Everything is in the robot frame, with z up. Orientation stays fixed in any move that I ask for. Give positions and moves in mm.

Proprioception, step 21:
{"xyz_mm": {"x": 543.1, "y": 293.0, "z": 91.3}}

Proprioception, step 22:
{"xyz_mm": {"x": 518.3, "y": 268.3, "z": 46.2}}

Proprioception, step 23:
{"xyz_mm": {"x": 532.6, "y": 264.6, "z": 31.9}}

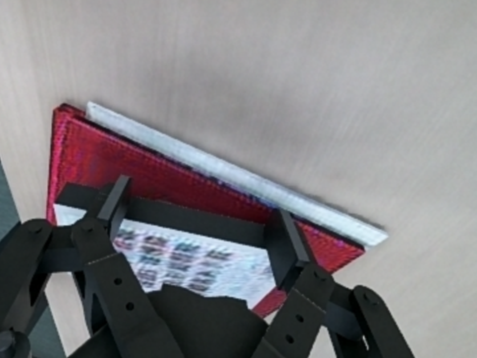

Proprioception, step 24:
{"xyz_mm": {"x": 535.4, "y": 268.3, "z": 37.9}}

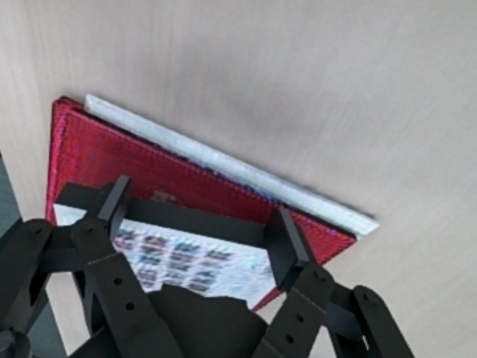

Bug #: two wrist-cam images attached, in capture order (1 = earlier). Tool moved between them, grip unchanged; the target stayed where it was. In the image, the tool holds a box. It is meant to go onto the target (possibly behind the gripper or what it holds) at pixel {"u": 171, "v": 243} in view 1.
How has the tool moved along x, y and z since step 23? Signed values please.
{"x": 2.8, "y": 3.7, "z": 6.0}

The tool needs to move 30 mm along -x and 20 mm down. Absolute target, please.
{"x": 505.4, "y": 268.3, "z": 17.9}
